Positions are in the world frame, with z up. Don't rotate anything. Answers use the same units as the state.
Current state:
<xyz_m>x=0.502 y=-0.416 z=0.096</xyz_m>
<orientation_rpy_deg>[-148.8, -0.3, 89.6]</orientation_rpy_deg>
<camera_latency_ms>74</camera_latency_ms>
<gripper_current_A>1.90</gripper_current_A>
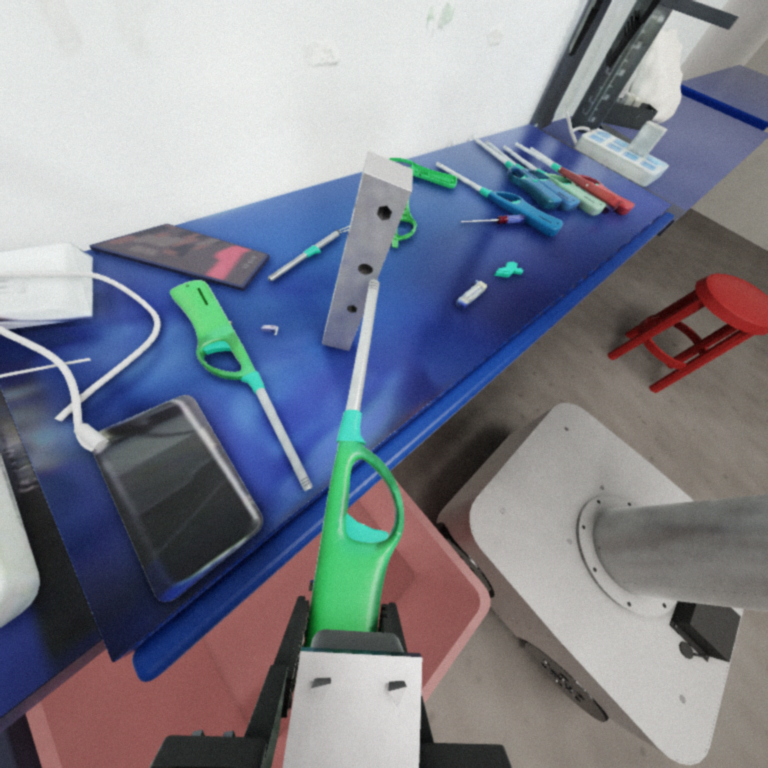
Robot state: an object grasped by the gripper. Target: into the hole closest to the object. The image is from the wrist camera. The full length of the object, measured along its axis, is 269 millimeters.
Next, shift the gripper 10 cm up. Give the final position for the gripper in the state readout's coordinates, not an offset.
x=0.502 y=-0.416 z=0.196
